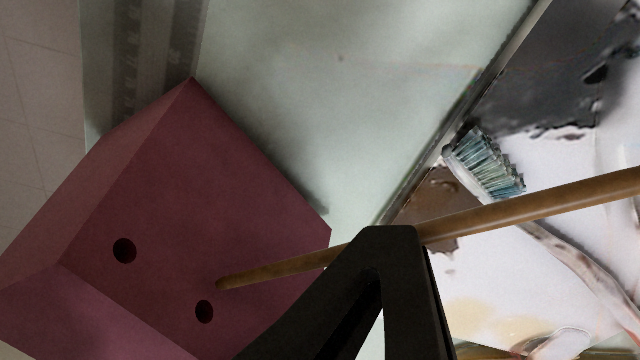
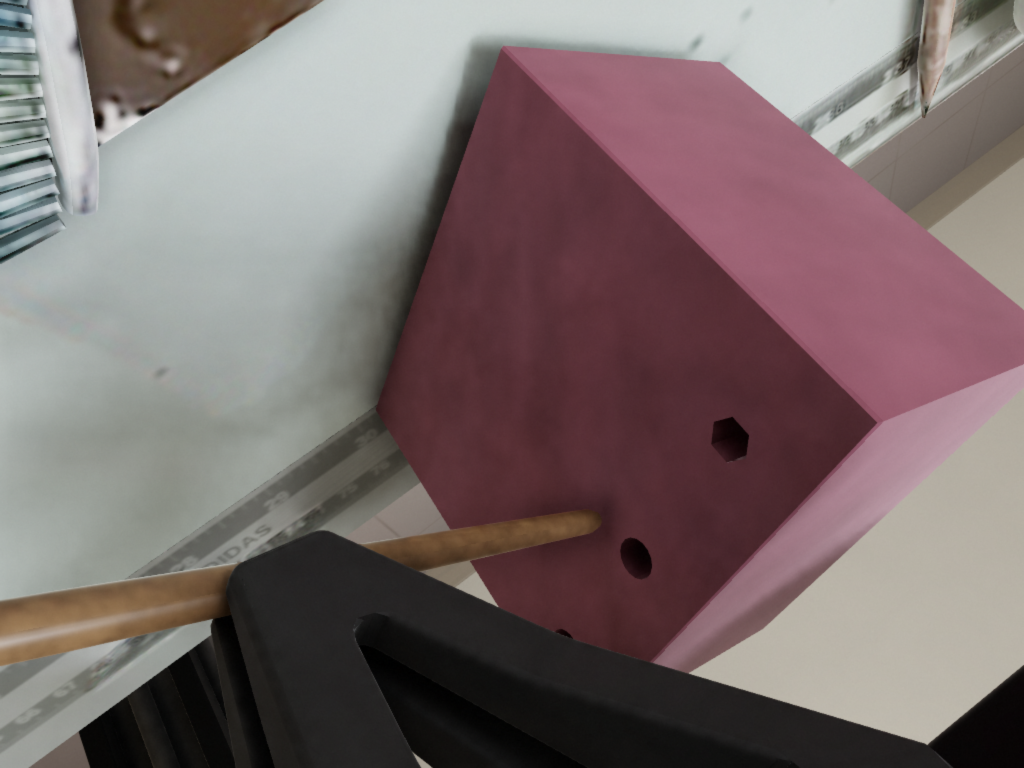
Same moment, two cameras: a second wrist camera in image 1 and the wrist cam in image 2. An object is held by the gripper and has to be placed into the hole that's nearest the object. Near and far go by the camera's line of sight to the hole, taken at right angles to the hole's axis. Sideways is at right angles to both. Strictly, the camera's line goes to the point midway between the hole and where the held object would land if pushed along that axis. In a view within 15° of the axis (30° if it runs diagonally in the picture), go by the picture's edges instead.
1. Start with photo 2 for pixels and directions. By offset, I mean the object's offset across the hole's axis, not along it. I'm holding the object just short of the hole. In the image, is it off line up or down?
up

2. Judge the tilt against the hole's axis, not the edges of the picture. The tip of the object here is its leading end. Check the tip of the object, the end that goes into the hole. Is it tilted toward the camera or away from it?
Away from it

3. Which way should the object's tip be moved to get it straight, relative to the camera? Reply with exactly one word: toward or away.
toward

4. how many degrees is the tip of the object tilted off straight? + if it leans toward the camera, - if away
-6.7°

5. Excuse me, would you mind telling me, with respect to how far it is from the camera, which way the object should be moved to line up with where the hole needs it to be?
Nearer the camera

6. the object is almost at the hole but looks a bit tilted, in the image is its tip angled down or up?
its tip is angled down.

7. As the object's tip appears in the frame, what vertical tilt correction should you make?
Tip tilted up

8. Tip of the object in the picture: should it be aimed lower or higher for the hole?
higher
